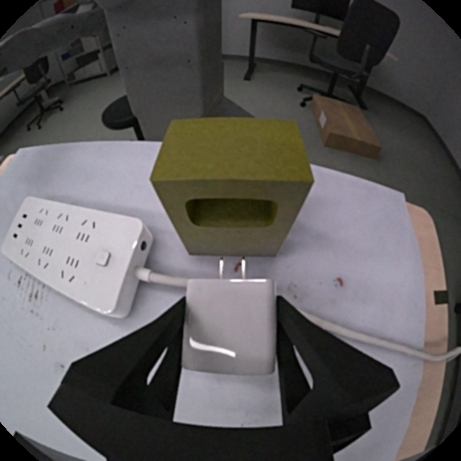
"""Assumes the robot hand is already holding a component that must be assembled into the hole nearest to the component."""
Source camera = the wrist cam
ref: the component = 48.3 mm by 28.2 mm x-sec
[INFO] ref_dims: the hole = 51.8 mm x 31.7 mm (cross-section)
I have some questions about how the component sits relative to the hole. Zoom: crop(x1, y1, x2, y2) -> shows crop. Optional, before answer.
crop(110, 160, 350, 400)
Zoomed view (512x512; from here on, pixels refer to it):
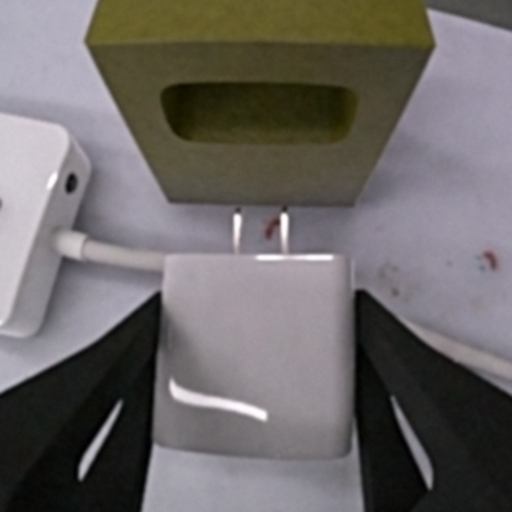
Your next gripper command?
Roll the component 8° clockwise, as seen from its tail end. Shift the component 0.17 cm left and 1.41 cm to the near side. Then guide it straight in.
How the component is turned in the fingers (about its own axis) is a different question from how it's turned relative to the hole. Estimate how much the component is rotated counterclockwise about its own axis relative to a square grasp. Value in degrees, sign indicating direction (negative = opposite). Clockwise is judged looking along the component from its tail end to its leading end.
9
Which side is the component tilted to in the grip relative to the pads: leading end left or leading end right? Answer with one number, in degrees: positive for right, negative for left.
0
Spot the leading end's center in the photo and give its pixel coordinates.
(262, 208)
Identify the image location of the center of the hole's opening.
(259, 116)
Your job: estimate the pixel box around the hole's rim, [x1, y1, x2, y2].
[159, 81, 358, 144]
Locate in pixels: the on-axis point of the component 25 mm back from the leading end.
(259, 298)
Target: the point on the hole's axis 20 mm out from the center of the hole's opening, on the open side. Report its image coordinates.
(256, 186)
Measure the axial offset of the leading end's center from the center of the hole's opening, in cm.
2.08 cm
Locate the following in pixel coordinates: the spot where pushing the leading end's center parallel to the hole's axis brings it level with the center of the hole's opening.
(264, 141)
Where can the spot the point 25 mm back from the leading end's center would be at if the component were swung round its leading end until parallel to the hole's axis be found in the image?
(260, 298)
